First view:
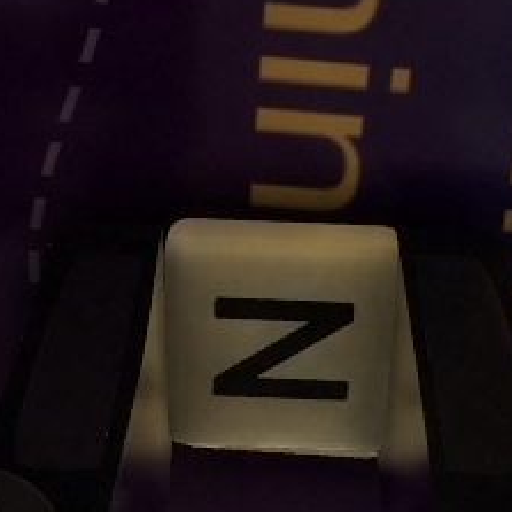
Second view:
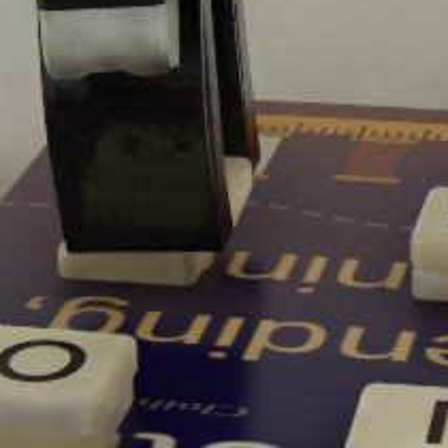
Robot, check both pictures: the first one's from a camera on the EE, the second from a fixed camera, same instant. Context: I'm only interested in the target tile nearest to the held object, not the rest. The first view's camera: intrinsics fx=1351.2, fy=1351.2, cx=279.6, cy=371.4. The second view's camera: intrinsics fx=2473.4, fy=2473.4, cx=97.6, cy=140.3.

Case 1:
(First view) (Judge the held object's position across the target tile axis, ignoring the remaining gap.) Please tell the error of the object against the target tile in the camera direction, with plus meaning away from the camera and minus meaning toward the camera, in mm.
-4.7 mm
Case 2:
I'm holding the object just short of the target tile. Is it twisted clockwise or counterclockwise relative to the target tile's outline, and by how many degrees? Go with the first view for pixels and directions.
Counterclockwise, 2 degrees.
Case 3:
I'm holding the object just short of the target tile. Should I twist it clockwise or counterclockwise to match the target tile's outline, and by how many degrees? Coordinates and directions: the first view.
Clockwise, 2 degrees.
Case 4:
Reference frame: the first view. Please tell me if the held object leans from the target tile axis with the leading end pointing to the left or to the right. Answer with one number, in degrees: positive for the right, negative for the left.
0
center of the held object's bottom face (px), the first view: [281, 327]
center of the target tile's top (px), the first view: [288, 362]
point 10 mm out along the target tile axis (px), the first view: [288, 419]
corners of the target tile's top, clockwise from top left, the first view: [182, 252], [411, 268], [386, 464], [173, 450]
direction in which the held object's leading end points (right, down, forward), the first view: [0.01, -0.47, 0.88]
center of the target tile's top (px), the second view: [139, 226]
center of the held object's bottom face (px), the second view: [173, 207]
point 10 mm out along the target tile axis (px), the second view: [137, 158]
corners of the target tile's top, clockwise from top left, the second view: [90, 197], [223, 204], [193, 257], [53, 248]
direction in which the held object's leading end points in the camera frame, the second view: [0.05, 0.94, 0.34]
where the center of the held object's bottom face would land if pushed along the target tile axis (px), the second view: [174, 225]
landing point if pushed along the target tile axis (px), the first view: [282, 313]
